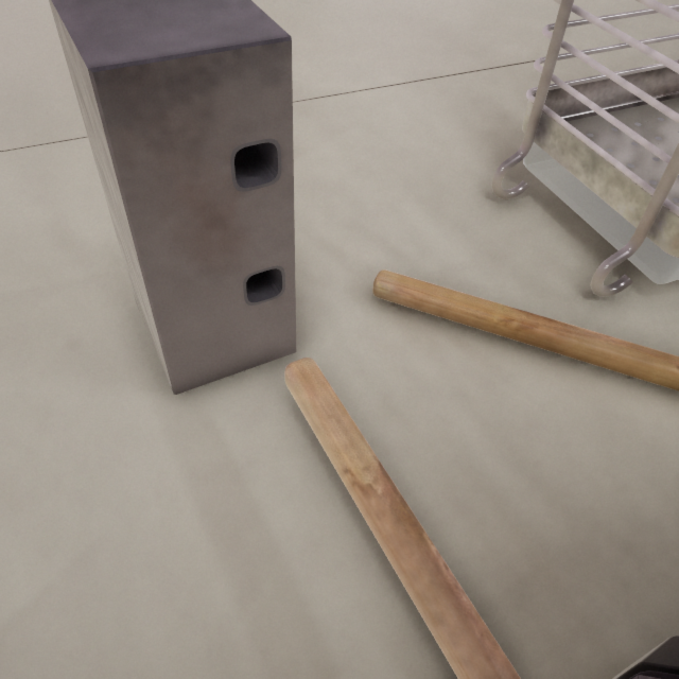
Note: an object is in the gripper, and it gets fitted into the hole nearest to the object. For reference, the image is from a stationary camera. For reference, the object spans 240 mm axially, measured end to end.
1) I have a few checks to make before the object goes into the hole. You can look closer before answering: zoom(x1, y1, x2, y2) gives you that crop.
zoom(120, 270, 370, 520)
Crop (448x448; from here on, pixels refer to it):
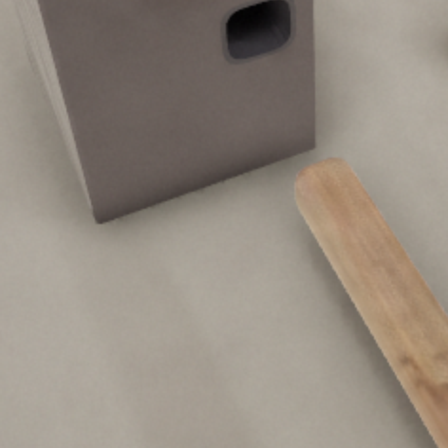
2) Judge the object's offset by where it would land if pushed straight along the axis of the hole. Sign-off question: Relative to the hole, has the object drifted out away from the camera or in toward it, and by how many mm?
Out away from the camera, 3 mm
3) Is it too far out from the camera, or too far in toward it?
Too far out from the camera, 3 mm.
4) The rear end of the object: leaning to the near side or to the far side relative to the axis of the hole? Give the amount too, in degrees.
1 deg to the far side
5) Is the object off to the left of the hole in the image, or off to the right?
It's off to the left.
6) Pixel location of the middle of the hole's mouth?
(259, 29)
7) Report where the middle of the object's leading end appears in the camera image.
(317, 175)
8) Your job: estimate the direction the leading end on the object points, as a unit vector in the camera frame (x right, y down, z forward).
[-0.47, -0.67, 0.57]
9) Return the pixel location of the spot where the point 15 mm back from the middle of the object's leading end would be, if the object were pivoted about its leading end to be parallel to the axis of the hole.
(371, 265)
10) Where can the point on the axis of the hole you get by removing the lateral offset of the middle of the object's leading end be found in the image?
(333, 147)
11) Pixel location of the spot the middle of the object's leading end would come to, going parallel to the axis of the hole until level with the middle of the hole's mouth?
(245, 56)
